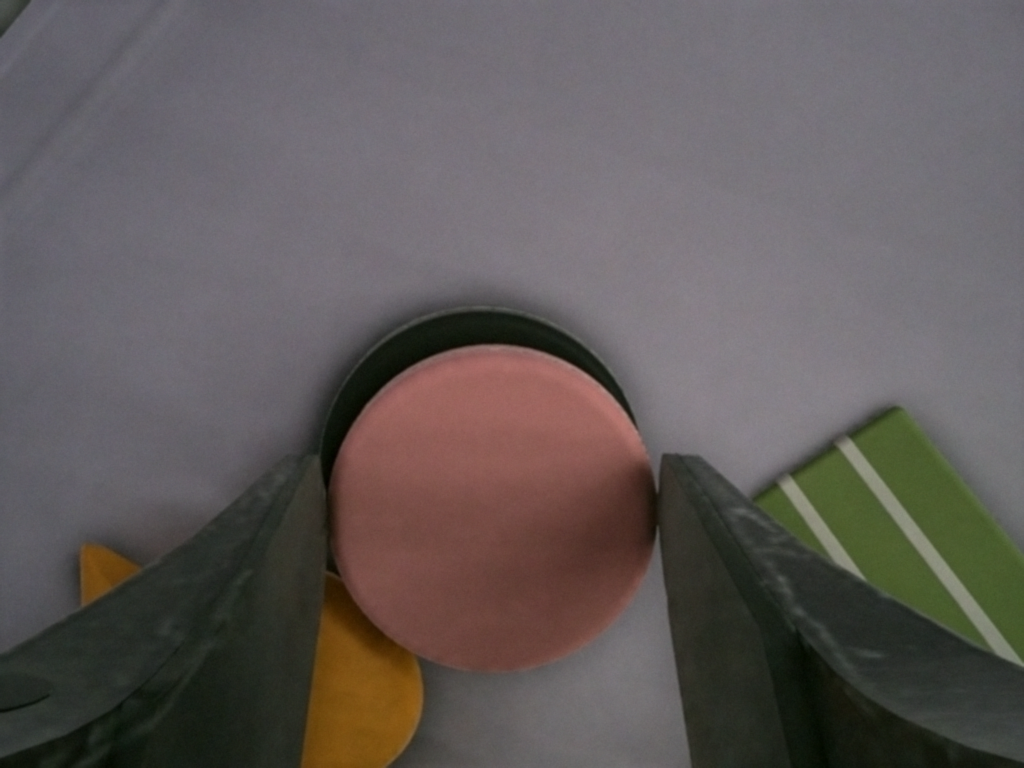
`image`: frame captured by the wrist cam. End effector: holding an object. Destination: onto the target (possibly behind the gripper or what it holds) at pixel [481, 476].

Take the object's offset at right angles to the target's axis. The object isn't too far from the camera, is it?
Yes, it is.

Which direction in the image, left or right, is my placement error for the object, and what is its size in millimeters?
Right, 1.8 mm
